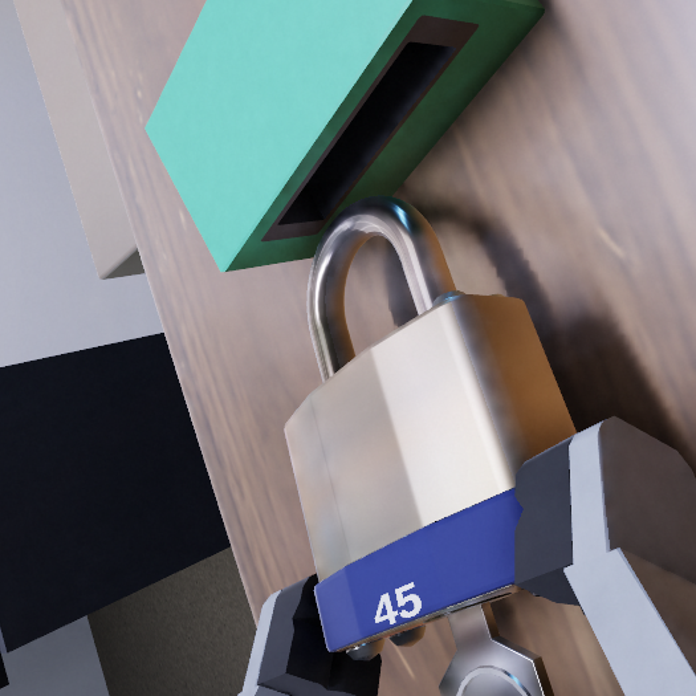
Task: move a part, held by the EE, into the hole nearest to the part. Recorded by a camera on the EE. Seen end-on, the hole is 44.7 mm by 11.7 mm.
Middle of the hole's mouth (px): (360, 142)
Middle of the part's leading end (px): (346, 212)
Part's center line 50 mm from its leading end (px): (424, 467)
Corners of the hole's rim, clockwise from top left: (408, 41), (457, 47), (324, 219), (276, 225)
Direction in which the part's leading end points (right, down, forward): [-0.29, -0.86, 0.43]
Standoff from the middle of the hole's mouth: 3 mm
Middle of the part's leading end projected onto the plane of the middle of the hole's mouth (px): (339, 200)

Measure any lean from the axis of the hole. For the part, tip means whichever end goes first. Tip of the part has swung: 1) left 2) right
2

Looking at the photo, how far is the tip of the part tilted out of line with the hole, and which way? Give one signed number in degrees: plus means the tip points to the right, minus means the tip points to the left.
12°

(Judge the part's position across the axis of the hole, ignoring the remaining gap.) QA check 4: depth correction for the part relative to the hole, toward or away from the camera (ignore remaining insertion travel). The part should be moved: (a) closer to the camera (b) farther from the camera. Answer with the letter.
a

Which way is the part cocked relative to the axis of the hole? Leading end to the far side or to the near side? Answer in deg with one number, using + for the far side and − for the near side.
8

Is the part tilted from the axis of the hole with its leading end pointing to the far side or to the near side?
Far side
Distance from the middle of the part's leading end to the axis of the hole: 18 mm
